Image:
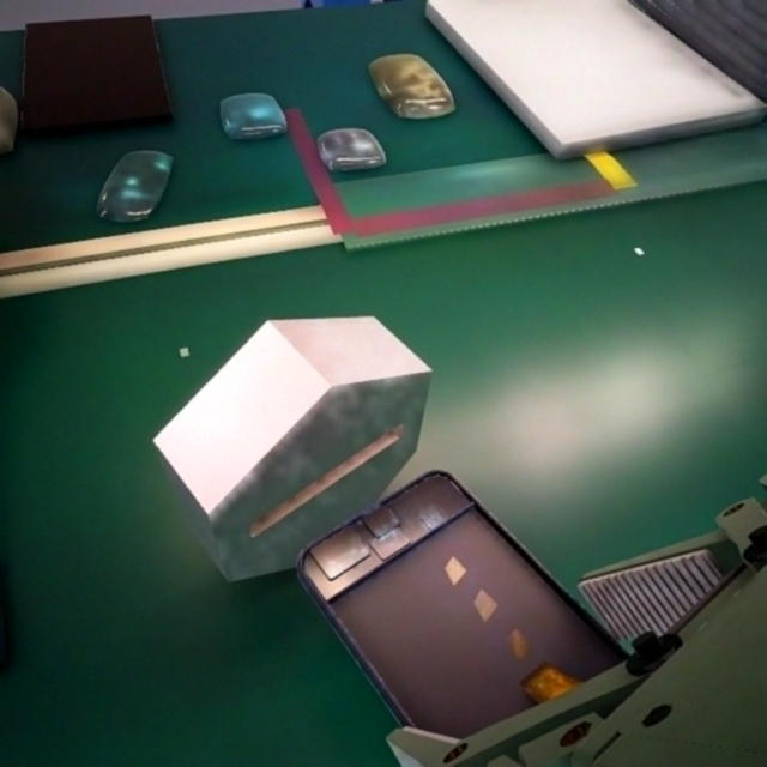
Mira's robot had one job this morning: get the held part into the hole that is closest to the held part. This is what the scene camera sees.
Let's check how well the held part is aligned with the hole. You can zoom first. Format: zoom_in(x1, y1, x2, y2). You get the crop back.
zoom_in(100, 317, 550, 767)
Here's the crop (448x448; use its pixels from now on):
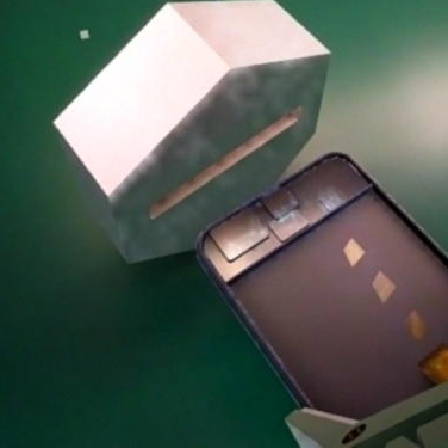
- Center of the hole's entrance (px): (230, 159)
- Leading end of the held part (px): (267, 191)
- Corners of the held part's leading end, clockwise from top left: (196, 230), (331, 146), (330, 157), (197, 240)
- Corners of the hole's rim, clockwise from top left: (148, 207), (302, 104), (300, 118), (151, 220)
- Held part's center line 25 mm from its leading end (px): (305, 237)
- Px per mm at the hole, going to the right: 2.4
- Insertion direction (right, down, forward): [-0.64, -0.63, 0.44]
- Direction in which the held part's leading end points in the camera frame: [-0.59, -0.58, 0.56]
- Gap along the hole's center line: 21.9 mm
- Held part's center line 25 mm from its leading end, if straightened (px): (308, 237)
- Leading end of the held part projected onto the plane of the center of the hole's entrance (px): (234, 154)
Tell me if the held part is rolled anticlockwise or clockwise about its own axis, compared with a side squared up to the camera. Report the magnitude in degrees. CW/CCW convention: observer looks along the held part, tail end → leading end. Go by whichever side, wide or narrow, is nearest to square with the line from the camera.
20° clockwise
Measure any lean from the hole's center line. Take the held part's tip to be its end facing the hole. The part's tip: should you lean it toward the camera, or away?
toward
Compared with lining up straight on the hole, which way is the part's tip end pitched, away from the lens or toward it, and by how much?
Away from the lens, 8°
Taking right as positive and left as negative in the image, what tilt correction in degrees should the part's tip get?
-2°
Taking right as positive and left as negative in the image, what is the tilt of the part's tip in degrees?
2°
